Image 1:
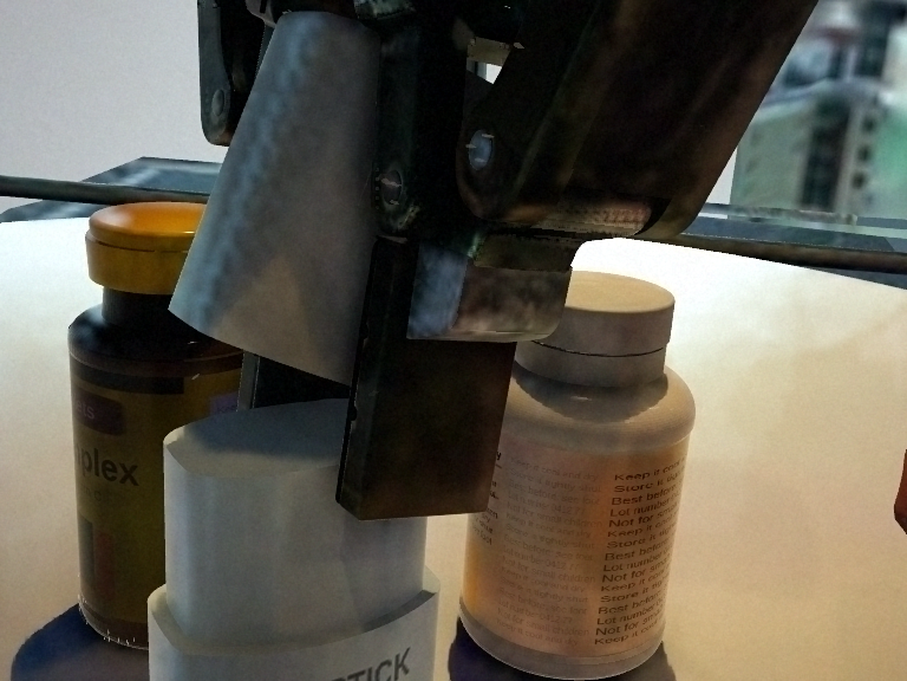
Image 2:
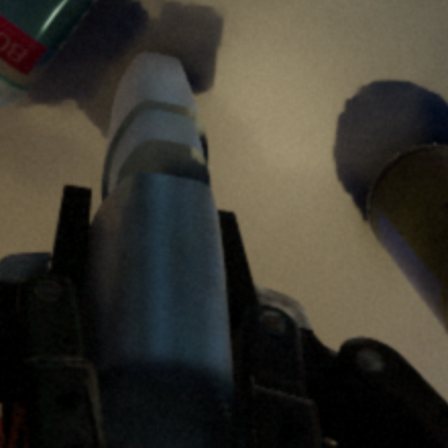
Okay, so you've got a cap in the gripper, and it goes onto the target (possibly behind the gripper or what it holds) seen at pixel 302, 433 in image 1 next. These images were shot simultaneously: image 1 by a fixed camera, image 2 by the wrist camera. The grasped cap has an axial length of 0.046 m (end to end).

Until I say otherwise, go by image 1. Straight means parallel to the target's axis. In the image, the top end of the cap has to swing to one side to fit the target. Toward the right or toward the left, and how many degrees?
Toward the left, 19°
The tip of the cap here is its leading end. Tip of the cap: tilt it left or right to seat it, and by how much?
Right by 19°
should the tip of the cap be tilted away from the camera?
yes
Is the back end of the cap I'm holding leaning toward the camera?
No.
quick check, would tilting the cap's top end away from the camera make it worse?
yes
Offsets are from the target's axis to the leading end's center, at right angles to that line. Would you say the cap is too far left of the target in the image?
No
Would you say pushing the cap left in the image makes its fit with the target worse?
No
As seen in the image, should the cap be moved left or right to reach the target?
Left
